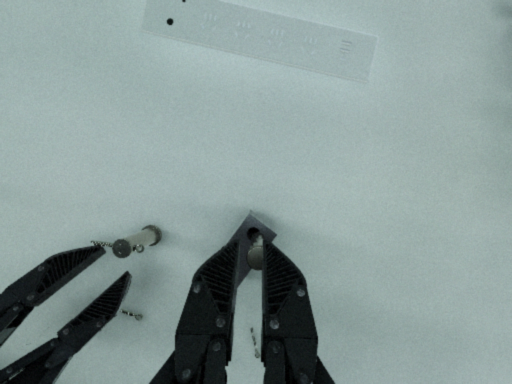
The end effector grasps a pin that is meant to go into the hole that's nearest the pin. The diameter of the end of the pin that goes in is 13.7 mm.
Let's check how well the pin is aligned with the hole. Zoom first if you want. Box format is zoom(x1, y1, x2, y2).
zoom(210, 170, 310, 270)
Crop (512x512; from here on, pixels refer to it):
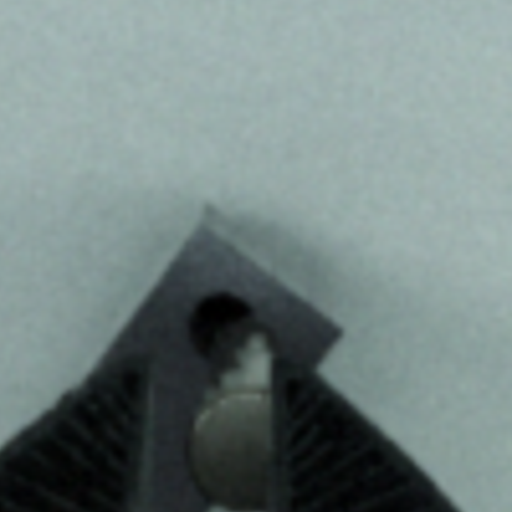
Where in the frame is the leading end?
(246, 353)
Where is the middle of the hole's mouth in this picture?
(222, 328)
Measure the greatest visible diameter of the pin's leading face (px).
70
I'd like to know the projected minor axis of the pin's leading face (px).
70
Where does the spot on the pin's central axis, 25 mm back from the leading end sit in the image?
(247, 385)
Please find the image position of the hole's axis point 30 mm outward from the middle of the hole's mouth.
(220, 362)
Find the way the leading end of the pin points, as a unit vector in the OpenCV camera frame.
[0.00, -0.01, 1.00]
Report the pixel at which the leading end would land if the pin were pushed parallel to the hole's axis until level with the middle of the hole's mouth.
(246, 337)
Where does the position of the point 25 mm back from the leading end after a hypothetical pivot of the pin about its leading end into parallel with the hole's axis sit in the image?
(247, 386)
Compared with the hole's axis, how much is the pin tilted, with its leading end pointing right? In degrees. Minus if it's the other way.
0
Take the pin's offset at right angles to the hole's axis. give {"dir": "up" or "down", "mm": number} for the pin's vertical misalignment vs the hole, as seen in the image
{"dir": "down", "mm": 2.0}
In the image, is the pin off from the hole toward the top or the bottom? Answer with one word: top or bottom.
bottom
